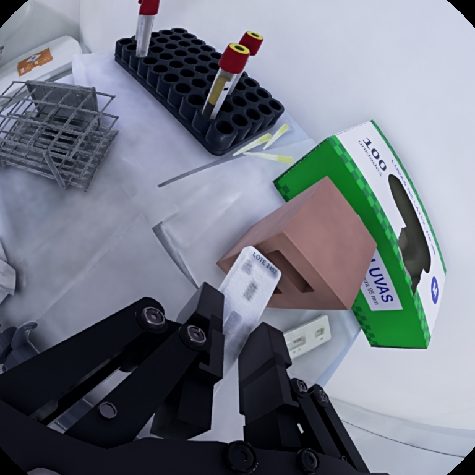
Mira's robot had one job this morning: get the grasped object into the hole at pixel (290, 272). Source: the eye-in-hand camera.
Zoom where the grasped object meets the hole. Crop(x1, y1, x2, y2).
crop(180, 160, 380, 360)
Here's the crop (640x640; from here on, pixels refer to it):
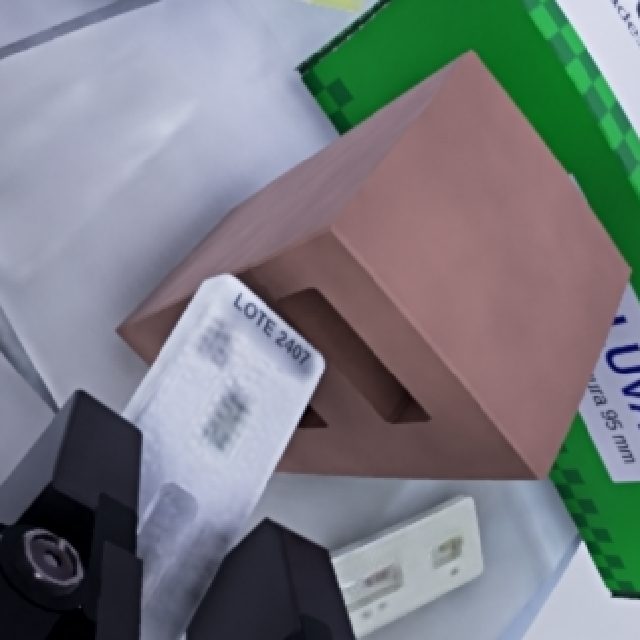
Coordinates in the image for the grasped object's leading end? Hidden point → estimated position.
[270, 318]
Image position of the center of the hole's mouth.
[355, 361]
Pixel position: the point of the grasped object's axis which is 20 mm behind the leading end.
[198, 447]
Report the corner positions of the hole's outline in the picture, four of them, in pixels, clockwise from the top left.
[274, 300], [314, 285], [434, 421], [388, 424]
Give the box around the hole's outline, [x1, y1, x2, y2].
[274, 285, 434, 424]
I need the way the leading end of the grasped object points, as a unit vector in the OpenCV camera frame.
[0.48, -0.74, 0.46]
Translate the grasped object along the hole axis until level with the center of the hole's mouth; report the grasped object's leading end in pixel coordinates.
[285, 300]
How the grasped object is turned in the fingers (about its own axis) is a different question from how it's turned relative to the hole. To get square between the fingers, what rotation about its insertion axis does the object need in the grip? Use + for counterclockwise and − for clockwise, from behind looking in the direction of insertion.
5°
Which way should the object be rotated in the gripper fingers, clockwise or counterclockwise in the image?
Counterclockwise
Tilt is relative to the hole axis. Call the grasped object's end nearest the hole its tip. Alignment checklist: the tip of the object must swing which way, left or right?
right
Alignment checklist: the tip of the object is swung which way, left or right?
left
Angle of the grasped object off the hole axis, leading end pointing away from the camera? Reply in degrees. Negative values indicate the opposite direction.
-1
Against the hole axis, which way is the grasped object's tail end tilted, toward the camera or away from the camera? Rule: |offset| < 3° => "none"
none
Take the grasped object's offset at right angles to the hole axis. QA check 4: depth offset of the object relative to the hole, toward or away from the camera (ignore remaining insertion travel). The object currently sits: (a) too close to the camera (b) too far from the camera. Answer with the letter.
a
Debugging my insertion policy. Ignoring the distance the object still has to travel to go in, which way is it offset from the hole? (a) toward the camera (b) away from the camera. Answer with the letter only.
a
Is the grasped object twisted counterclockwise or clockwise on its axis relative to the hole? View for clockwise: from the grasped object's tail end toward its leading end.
Clockwise
